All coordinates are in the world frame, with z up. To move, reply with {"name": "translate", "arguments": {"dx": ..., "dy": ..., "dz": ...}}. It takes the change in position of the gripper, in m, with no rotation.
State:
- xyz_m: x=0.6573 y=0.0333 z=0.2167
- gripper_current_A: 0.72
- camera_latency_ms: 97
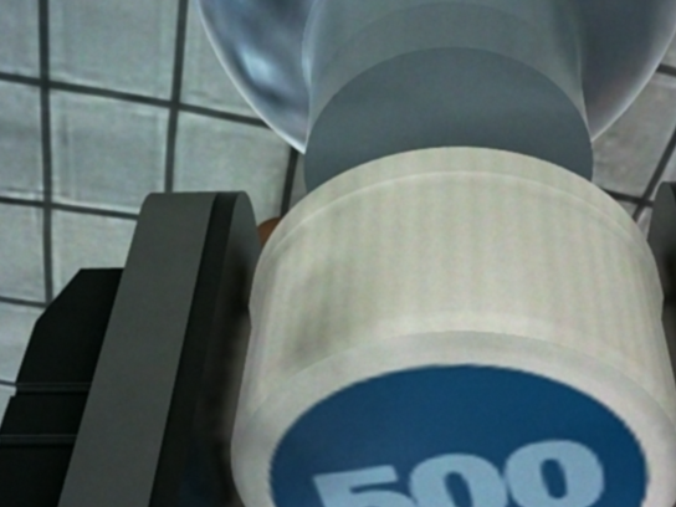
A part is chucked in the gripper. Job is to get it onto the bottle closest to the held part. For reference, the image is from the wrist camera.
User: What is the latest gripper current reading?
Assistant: 0.72 A
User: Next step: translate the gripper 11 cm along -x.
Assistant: {"name": "translate", "arguments": {"dx": -0.1100, "dy": 0.0000, "dz": 0.0000}}
